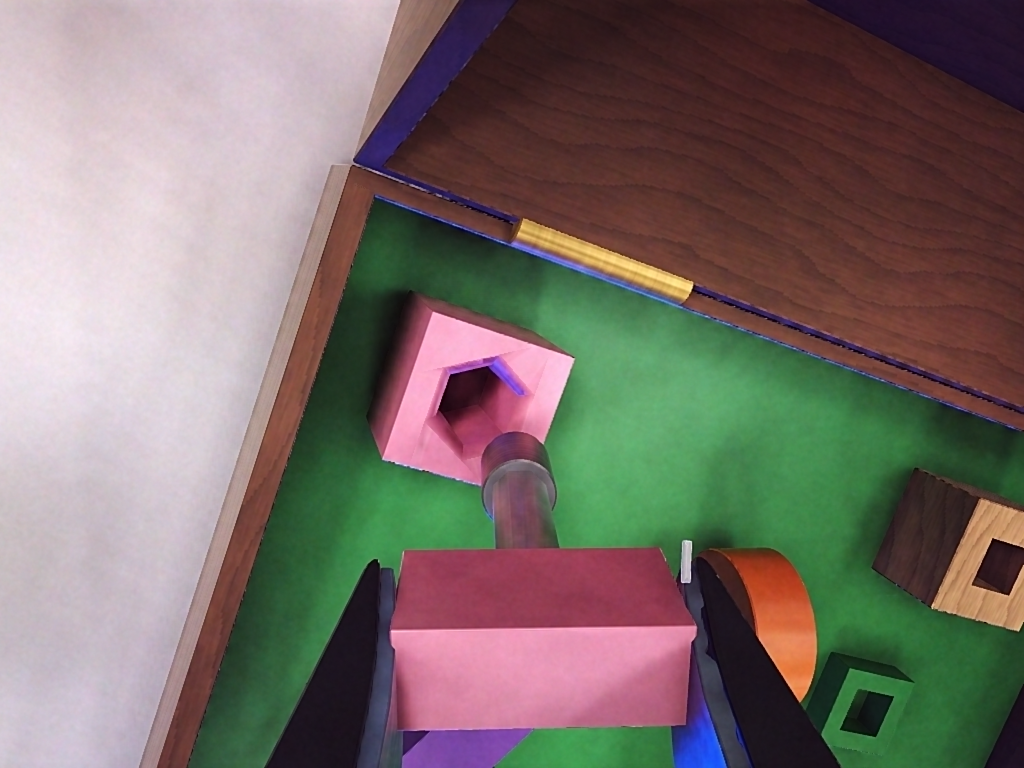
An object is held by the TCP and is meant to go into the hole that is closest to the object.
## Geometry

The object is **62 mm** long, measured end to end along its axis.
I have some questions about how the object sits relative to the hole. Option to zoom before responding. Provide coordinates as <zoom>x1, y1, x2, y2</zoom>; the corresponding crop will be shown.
<zoom>370, 310, 670, 610</zoom>
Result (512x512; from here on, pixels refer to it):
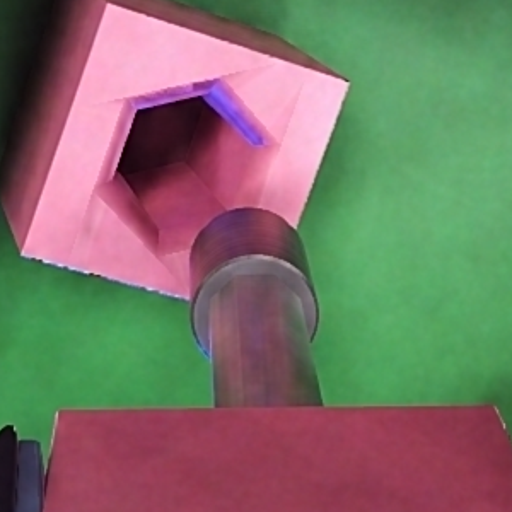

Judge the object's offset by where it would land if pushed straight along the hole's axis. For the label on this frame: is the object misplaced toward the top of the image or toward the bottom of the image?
Bottom

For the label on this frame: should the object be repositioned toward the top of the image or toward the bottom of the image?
Top

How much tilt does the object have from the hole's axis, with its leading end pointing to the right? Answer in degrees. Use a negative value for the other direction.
12.5

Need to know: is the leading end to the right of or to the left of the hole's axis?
right

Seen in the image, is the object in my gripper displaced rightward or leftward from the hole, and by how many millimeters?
Rightward, 5 mm

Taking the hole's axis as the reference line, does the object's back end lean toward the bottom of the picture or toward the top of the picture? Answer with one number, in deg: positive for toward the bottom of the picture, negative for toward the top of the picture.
1.0

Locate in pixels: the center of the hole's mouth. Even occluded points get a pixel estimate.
[188, 167]

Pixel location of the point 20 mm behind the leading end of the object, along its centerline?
[258, 343]

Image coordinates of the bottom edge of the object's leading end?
[247, 317]

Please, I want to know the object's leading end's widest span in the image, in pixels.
118

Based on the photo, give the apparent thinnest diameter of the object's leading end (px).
110

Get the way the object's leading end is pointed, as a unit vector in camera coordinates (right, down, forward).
[-0.04, -0.26, 0.97]

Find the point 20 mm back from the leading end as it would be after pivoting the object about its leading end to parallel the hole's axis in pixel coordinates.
[309, 337]

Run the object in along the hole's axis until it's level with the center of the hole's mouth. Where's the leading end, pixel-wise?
[234, 246]
